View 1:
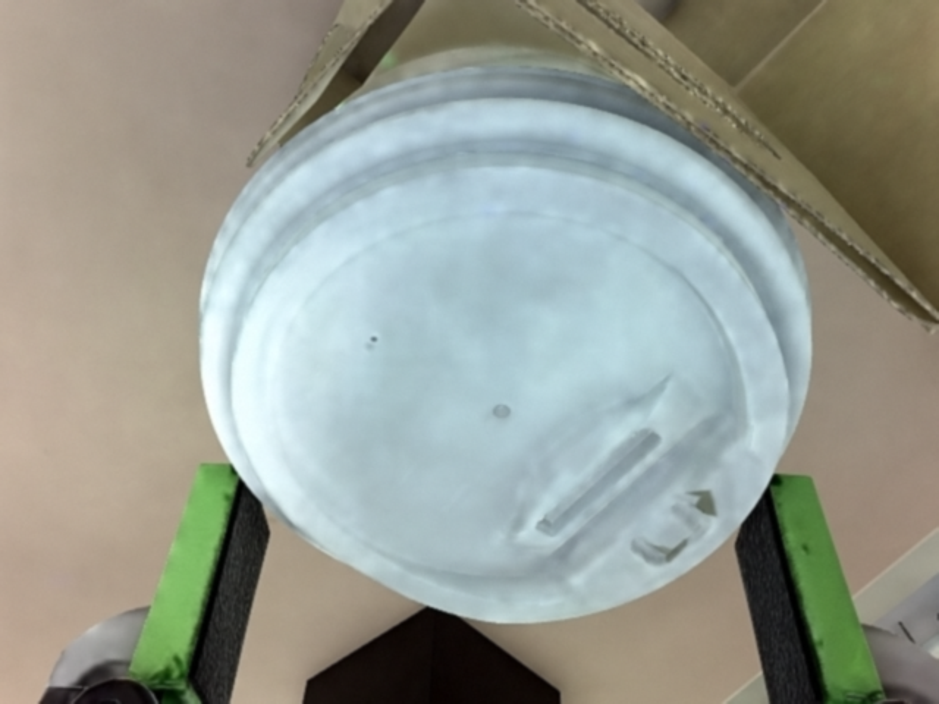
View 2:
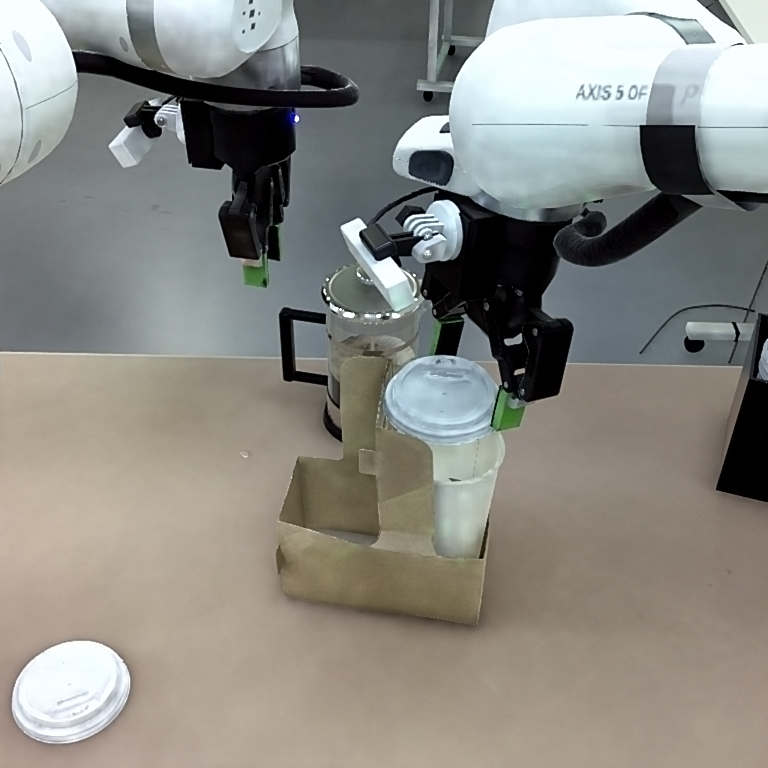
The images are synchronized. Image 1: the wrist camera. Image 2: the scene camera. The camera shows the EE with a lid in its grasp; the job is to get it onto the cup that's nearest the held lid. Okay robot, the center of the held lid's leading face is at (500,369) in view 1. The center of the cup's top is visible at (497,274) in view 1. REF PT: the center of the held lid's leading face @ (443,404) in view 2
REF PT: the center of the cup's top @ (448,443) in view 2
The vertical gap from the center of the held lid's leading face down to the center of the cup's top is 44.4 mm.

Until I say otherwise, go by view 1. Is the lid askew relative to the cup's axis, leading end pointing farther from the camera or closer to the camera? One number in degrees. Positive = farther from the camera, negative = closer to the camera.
-0.3
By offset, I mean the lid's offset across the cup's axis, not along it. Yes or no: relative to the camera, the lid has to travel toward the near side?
No
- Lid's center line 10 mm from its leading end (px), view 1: (500,409)
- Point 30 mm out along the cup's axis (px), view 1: (499,358)
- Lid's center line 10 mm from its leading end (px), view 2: (444,394)
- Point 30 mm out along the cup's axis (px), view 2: (450,415)
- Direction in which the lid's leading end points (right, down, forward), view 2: [-0.02, 0.77, 0.64]
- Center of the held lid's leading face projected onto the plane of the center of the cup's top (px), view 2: (440,447)
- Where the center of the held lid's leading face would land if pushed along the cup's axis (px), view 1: (497,240)
